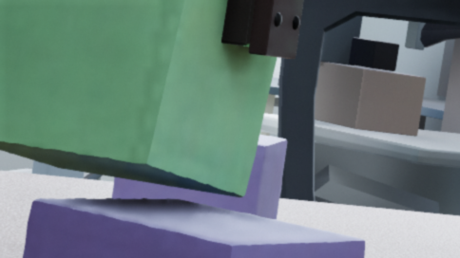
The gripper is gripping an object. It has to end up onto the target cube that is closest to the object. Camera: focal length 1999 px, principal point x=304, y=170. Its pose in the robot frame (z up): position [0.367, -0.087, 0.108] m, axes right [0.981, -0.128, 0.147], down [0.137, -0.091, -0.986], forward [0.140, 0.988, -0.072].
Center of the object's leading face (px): x=99, y=167
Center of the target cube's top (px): x=202, y=218
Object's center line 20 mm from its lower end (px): x=114, y=90
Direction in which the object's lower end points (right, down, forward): [-0.19, 0.98, -0.08]
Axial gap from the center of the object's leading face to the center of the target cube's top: 6.7 mm
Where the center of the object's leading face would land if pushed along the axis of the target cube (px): x=95, y=194
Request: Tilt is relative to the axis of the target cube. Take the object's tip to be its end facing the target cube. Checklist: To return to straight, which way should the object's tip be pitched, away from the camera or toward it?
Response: The tip should be pitched 8° away from the camera.
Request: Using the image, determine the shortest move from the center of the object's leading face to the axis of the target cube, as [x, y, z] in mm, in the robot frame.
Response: [25.4, -23.7, 0.0]
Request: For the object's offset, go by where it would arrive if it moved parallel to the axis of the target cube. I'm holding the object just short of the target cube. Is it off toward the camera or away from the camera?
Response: It's off away from the camera.
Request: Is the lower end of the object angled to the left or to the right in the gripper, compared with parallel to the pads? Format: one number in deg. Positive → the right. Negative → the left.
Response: 0
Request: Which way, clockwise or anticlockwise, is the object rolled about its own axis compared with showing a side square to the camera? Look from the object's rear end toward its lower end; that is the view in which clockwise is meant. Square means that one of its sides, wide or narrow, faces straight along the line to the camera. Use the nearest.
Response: Clockwise
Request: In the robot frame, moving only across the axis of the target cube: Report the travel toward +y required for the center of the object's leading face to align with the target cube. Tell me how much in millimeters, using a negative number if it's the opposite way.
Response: -23.7
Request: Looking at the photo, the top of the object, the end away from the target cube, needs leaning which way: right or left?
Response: left
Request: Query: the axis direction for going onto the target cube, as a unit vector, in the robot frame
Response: [0.00, 0.00, -1.00]
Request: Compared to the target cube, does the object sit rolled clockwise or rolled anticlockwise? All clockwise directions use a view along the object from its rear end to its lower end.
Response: Anticlockwise
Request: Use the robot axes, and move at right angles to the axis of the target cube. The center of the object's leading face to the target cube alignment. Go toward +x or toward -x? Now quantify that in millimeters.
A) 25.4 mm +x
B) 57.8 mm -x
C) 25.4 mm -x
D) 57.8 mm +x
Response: A
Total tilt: 9°
